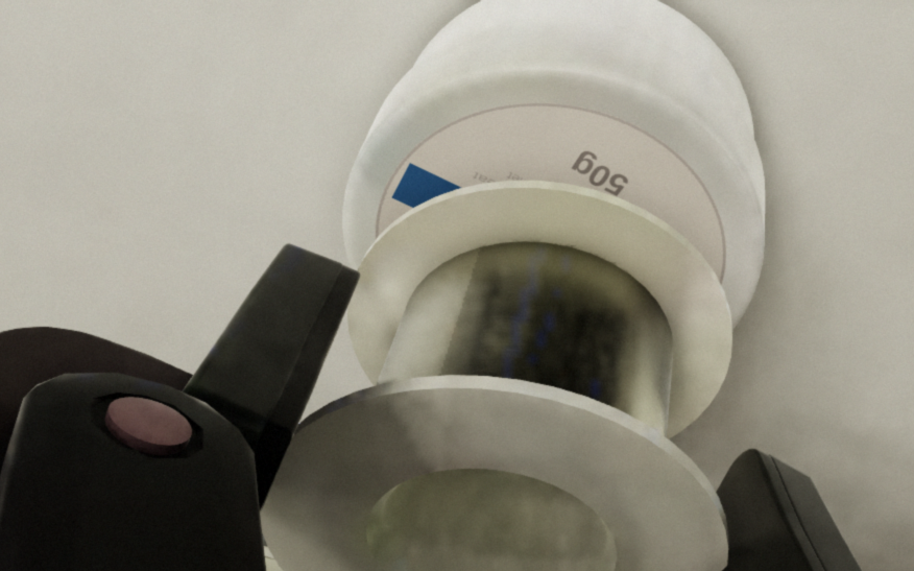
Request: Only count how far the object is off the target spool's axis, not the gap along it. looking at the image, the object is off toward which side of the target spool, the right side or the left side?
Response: the right side
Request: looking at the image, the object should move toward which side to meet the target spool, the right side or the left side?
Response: the left side
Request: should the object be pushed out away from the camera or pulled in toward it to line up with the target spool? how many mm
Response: pushed out away from the camera, 10.0 mm
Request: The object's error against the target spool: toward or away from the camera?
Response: Toward
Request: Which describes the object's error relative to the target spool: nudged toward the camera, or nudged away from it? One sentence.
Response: It's nudged toward the camera.
